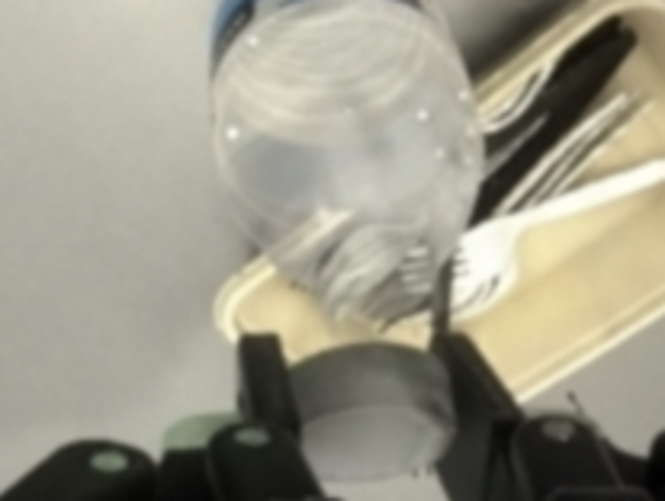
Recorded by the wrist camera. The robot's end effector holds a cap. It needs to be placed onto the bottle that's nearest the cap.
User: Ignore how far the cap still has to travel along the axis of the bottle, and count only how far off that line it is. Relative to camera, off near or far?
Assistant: Near
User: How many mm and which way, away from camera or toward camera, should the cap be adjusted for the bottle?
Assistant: 6.4 mm away from the camera.
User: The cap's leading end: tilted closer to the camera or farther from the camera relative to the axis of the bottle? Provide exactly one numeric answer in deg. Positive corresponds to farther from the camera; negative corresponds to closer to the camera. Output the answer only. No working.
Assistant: -11.2
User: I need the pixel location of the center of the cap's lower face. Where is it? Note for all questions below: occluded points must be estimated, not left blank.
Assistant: (360,384)
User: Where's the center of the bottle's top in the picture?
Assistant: (381,308)
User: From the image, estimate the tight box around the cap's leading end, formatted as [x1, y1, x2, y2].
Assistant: [272, 338, 447, 424]
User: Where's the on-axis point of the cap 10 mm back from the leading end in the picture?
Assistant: (366,438)
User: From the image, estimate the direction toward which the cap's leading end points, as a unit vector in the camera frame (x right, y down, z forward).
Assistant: [0.01, -0.80, 0.60]
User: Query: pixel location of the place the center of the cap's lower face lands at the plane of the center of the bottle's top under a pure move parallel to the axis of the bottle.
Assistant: (346,290)
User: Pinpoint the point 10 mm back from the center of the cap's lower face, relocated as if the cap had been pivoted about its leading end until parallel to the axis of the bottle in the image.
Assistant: (367,432)
